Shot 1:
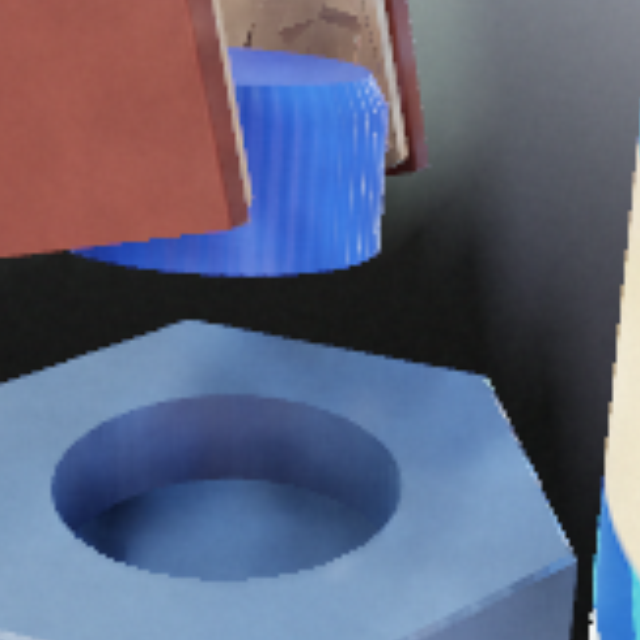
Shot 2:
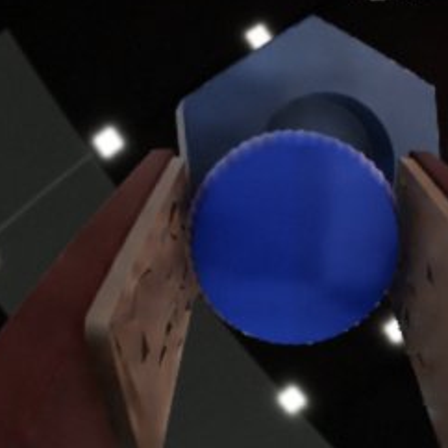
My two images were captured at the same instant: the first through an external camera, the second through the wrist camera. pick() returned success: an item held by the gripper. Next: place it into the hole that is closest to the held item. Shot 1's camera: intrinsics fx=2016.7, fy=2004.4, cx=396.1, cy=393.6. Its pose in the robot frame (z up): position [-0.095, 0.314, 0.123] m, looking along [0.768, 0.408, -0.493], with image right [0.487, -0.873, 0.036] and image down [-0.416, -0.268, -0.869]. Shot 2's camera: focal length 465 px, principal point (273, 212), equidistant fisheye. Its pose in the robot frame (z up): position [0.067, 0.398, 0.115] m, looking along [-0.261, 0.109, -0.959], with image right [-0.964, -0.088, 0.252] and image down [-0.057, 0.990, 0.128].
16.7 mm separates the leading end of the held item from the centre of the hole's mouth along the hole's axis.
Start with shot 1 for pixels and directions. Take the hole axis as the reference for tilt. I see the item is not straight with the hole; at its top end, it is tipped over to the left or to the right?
It is tipped to the right.
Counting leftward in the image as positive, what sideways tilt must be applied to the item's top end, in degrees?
3°
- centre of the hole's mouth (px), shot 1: (228, 480)
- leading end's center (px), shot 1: (213, 238)
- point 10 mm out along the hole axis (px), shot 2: (347, 170)
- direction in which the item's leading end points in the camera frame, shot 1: [-0.07, 0.96, 0.27]
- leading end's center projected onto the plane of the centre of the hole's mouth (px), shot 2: (266, 210)
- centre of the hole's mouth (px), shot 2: (328, 168)
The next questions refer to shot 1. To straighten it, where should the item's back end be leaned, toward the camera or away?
It should be leaned toward the camera.
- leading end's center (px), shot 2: (290, 223)
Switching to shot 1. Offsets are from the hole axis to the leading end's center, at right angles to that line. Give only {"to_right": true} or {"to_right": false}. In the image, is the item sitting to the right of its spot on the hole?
{"to_right": false}
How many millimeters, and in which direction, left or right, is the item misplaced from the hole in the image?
1.2 mm, left
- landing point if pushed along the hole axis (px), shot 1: (214, 395)
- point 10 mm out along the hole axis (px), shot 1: (227, 383)
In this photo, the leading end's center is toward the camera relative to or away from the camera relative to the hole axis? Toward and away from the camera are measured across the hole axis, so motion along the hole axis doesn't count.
away
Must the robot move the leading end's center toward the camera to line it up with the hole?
yes
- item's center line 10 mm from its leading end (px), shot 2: (294, 239)
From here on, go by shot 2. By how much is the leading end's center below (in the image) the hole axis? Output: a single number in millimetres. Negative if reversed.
+11.4
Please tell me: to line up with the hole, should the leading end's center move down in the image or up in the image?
up
